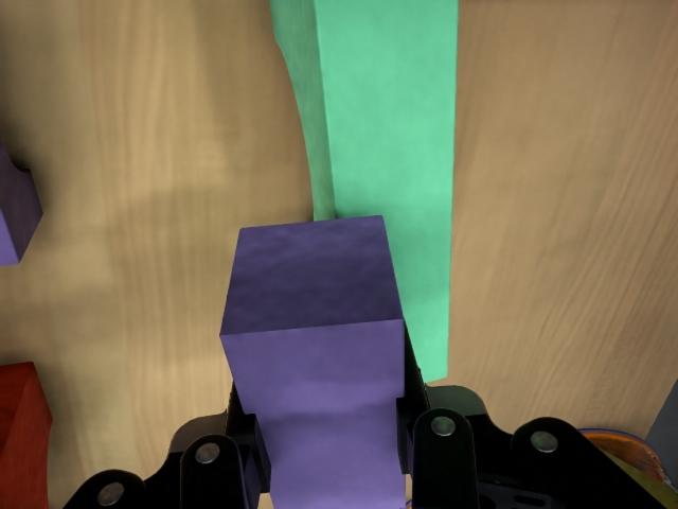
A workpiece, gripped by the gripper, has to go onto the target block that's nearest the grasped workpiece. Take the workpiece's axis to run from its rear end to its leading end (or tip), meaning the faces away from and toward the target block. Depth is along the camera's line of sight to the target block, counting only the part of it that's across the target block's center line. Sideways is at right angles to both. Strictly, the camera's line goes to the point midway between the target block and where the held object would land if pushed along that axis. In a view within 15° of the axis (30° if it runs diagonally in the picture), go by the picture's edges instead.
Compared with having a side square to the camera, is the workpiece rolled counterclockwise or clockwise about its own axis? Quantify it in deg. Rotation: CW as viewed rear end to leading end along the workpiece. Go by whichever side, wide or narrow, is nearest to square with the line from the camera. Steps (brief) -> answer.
Across its leading end, its midline runs from (263, 331) to (387, 319)
Square to the camera, that would run from (263, 327) to (387, 323)
So it's rolled about 4° counterclockwise
Answer: Counterclockwise, 4°

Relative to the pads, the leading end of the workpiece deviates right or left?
Right

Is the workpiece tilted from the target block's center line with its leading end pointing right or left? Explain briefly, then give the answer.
Leading end at (325, 325)
30 mm back along its center line: (328, 410)
If it were straight, that would be at (354, 398)
The difference has a component of 29.5 px left
At about 3.99 px/mm, that's 29.5 / 3.99 = 7.4 mm
Its rear end leans asin(7.4 / 30) = 14° that way, so its leading end points right
Answer: Right

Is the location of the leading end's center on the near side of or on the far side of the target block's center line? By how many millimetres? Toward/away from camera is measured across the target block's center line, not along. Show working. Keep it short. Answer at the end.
Leading end at (325, 325), target block at (396, 210)
Gap along the axis ≈ 10.2 mm
Pushed straight on, it lands at (317, 305)
Its miss has a component of 43.7 px to the far side
Scale that way ≈ 2.7 px/mm
Offset = 43.7 / 2.7 = 16.2 mm
Answer: Far side, 16.2 mm

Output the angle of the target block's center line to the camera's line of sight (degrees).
33°

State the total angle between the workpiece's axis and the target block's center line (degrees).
14°
